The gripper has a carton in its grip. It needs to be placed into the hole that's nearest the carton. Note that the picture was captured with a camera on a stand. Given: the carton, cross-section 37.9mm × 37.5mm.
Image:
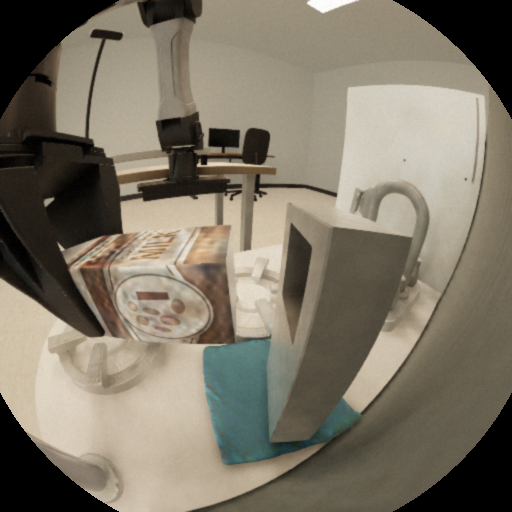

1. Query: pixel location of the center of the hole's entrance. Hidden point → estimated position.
[292, 277]
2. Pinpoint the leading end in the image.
[232, 280]
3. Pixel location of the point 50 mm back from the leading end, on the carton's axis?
[128, 283]
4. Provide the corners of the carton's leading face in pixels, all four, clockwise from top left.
[231, 223], [236, 290], [236, 345], [225, 261]
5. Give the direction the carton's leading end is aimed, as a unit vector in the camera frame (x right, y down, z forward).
[1.00, -0.05, 0.05]
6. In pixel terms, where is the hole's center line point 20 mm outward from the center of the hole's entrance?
[242, 275]
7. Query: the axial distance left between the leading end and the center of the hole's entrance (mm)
24.2 mm
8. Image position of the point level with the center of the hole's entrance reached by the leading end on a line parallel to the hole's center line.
[290, 283]
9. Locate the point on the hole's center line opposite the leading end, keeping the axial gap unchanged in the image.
[232, 274]
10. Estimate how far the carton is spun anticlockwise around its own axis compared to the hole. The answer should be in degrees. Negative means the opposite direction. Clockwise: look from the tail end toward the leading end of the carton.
-6
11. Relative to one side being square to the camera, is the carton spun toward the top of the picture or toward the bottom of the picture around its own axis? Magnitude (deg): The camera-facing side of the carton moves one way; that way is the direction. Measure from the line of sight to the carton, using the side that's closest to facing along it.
Down, 33°
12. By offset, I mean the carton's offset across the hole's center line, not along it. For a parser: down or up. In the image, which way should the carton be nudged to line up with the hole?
up
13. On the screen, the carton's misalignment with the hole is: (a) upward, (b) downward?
(b) downward
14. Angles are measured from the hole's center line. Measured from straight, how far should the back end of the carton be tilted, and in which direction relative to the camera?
2°, away from the camera
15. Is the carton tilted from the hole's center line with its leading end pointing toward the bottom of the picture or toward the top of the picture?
Up
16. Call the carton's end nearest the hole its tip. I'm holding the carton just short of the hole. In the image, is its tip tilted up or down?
Up
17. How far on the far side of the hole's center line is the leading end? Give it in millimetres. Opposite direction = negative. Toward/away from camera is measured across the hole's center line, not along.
4.1
